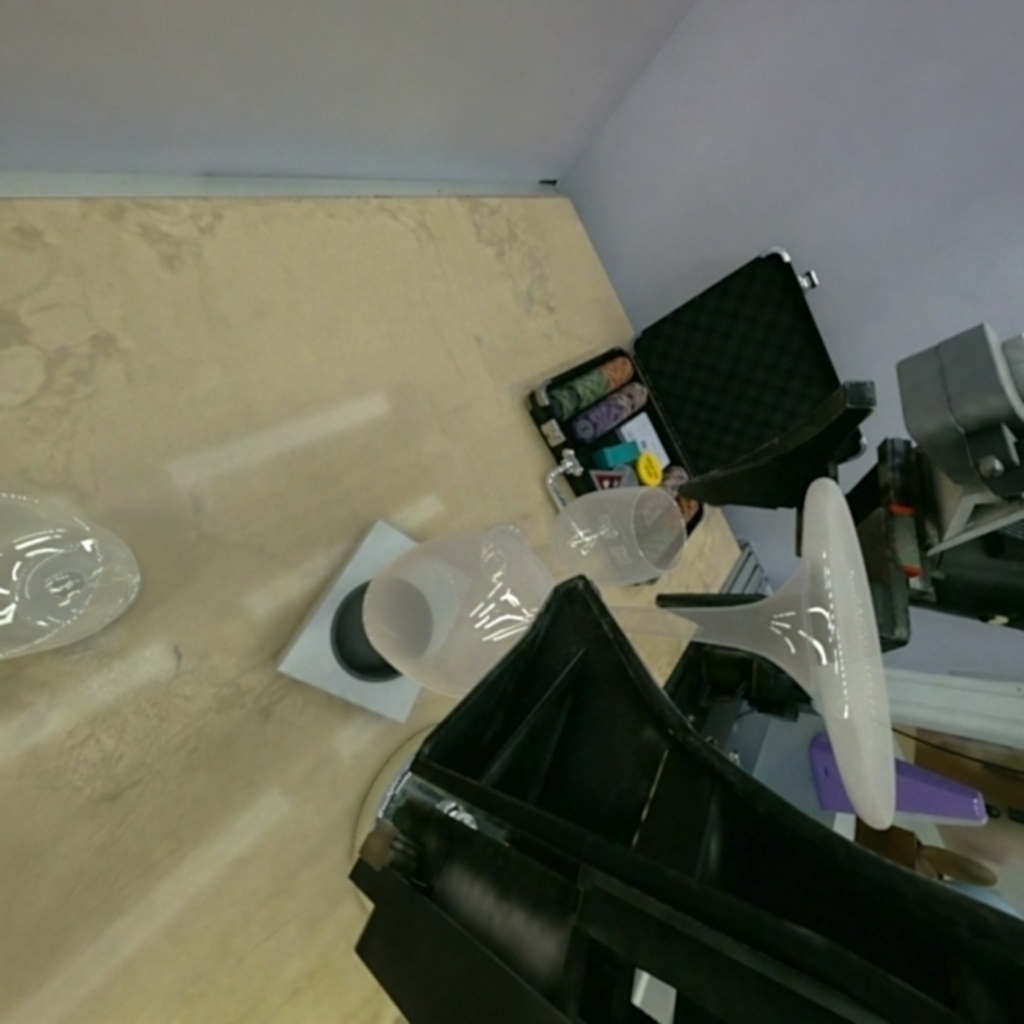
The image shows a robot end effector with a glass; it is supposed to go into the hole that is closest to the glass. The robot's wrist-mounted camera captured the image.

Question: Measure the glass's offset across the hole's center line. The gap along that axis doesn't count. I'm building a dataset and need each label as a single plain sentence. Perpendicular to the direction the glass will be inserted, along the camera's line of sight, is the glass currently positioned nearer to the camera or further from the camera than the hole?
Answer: It is positioned nearer to the camera.
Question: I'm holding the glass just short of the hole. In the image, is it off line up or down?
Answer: up
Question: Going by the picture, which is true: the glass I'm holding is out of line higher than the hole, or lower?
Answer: higher
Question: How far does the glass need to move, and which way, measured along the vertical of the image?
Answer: 16.1 mm toward the bottom
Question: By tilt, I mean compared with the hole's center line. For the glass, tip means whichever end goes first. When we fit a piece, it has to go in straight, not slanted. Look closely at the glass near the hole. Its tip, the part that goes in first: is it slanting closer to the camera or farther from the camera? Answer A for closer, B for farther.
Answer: A
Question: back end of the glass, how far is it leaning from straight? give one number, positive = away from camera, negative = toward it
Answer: +9.4°
